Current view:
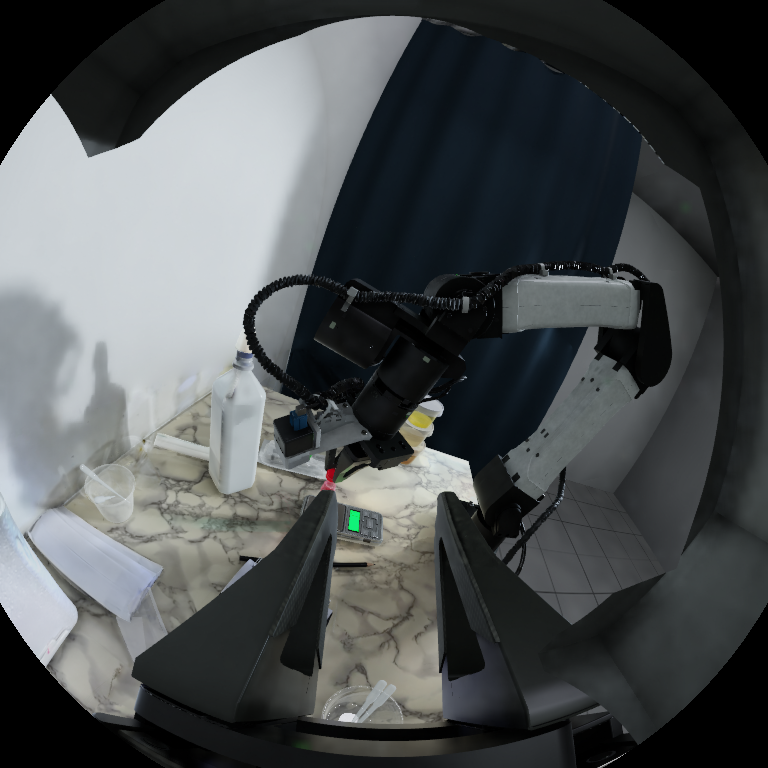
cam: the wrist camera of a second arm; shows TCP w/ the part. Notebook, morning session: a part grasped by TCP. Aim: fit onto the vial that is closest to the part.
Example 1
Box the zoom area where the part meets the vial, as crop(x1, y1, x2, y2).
crop(290, 430, 390, 530)
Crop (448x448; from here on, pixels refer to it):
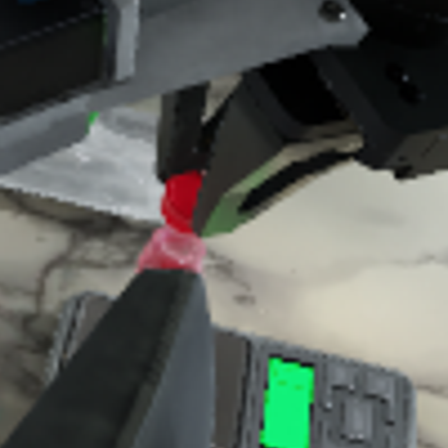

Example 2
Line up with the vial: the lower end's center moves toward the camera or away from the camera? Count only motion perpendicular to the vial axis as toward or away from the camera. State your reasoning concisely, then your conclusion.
Lower end at [185, 212], vial at [179, 242]
Gap along the axis ≈ 3.7 mm
Pushed straight on, it lands at [182, 221]
Its miss has a component of 20.8 px away from the camera
Scale that way ≈ 2.27 px/mm
Offset = 20.8 / 2.27 = 9.2 mm
Answer: toward
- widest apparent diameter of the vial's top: 55 px
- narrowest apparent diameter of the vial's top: 36 px
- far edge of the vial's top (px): [184, 225]
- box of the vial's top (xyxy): [152, 223, 205, 261]
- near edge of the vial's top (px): [173, 259]
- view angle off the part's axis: 41°
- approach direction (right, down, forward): [-0.33, 0.87, 0.36]
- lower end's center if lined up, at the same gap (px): [182, 233]
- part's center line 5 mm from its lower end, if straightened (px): [189, 200]
